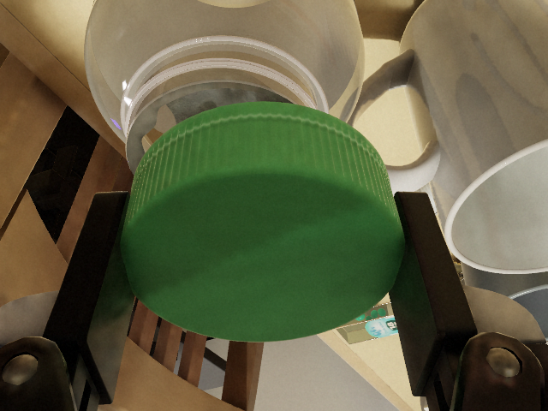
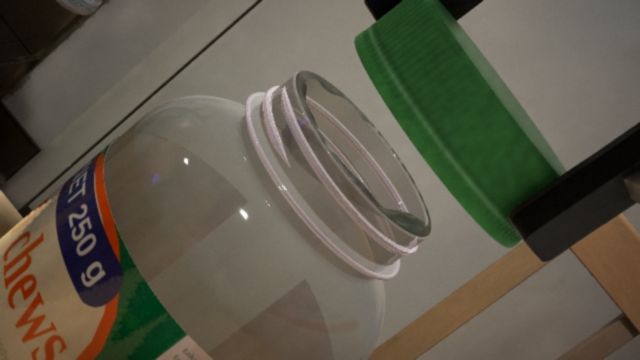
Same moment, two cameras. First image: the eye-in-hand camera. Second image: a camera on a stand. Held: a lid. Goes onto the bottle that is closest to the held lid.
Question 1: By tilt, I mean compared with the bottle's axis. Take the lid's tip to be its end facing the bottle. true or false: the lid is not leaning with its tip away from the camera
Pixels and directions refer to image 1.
false

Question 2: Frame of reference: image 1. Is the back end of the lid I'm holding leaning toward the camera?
Yes.

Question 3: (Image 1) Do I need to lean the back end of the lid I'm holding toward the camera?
No.

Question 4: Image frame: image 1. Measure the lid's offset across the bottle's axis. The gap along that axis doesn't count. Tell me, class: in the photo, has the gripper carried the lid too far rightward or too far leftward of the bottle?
It has carried it too far rightward.

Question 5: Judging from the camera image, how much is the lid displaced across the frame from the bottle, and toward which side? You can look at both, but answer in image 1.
8.6 mm toward the right
